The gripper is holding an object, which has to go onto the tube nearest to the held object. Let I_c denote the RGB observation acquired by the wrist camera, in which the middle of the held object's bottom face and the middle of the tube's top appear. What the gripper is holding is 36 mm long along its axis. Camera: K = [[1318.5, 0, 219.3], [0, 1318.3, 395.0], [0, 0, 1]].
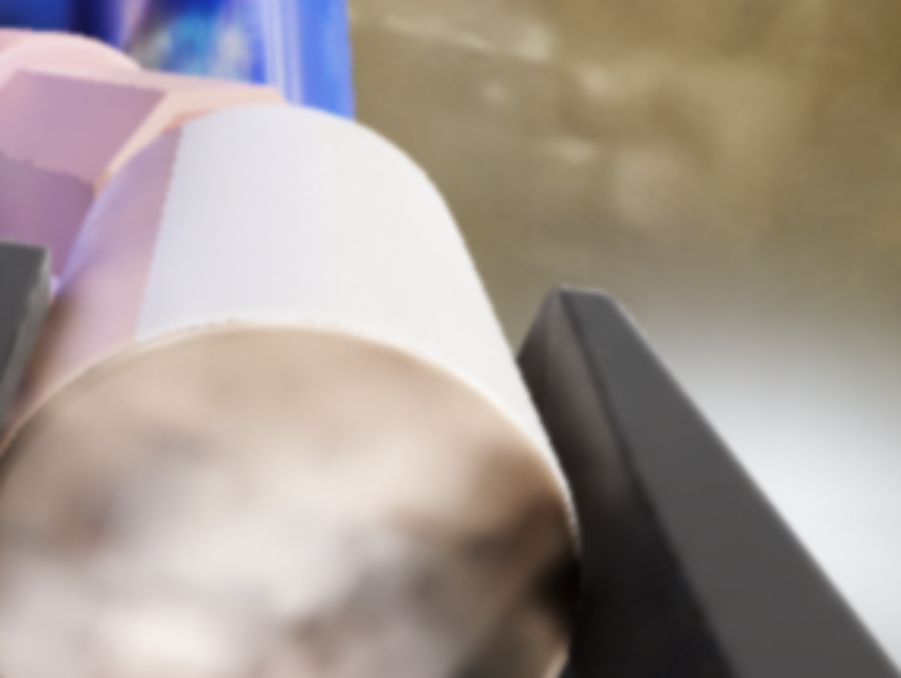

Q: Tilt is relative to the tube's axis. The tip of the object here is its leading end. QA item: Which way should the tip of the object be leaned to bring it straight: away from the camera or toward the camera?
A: The tip should be leaned 24° toward the camera.

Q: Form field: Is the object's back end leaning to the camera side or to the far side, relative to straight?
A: The back end leans 24° to the camera side.

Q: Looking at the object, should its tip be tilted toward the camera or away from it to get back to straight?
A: toward

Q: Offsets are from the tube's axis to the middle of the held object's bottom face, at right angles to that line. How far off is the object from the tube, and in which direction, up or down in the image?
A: 3 mm down

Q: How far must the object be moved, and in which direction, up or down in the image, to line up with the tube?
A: 3 mm up

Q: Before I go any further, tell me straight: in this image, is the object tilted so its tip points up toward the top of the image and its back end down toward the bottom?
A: Yes

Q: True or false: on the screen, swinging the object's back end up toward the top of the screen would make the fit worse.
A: False

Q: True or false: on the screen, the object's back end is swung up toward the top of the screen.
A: False
